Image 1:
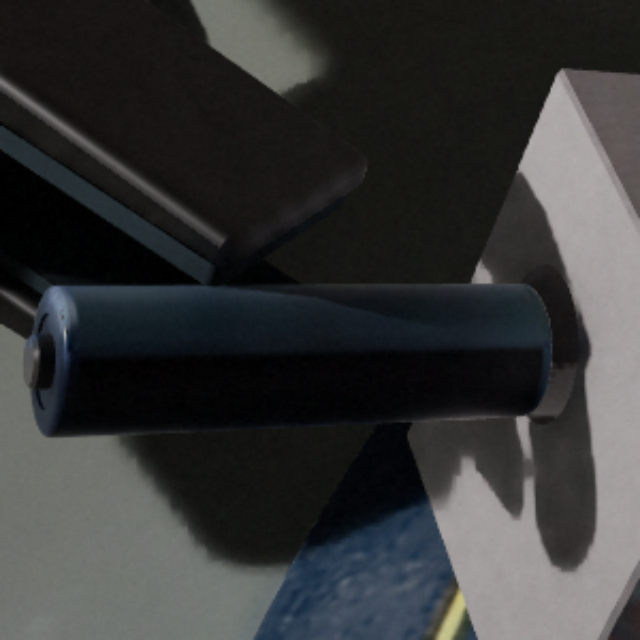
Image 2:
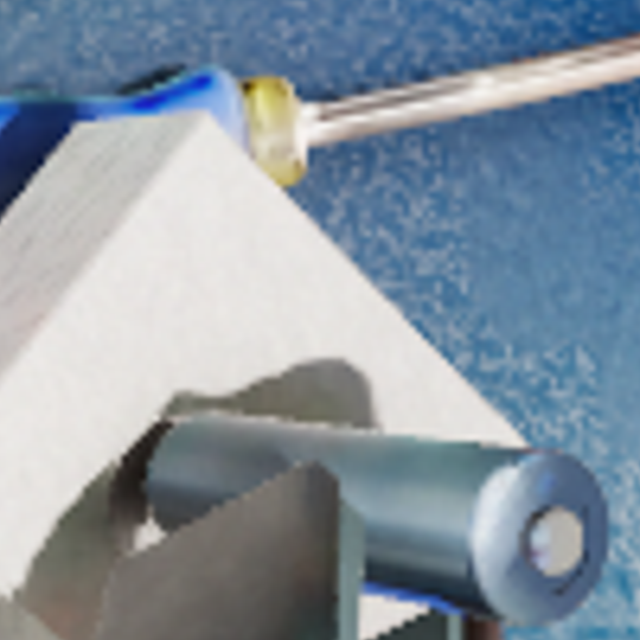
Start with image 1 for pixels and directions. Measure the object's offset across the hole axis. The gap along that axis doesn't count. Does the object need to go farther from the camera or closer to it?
Farther from the camera, by 2.1 mm.
